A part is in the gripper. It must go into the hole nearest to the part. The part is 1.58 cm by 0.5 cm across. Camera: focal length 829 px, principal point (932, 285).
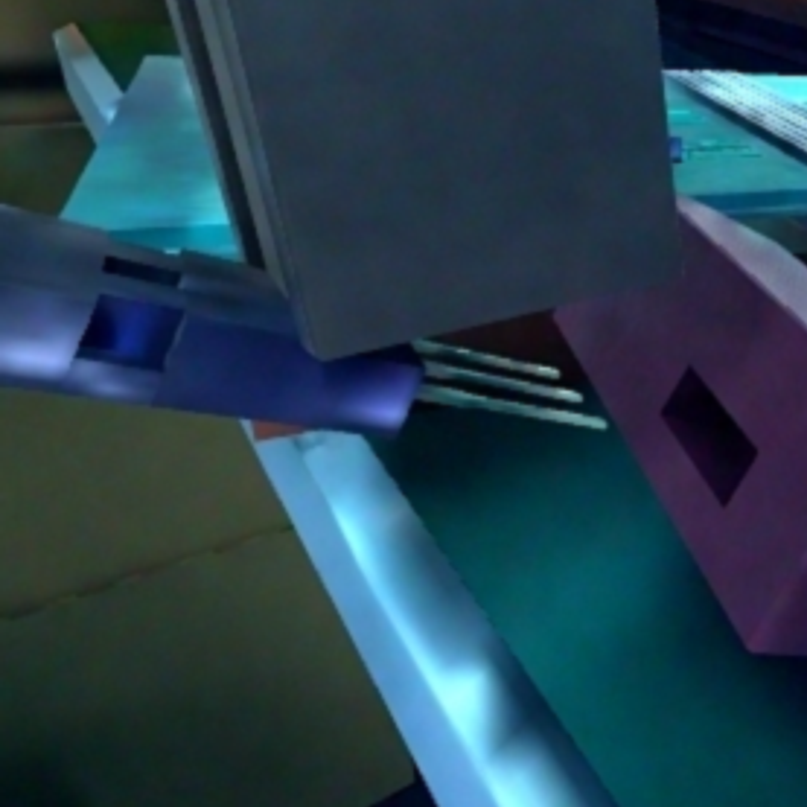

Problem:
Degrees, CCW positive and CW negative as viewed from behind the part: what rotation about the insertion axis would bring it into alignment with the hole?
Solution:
-7°
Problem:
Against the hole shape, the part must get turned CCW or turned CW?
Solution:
CW
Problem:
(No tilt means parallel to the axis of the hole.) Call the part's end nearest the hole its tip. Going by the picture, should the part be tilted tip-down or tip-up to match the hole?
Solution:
tip-down
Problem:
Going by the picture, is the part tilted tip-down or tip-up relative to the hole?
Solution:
tip-up
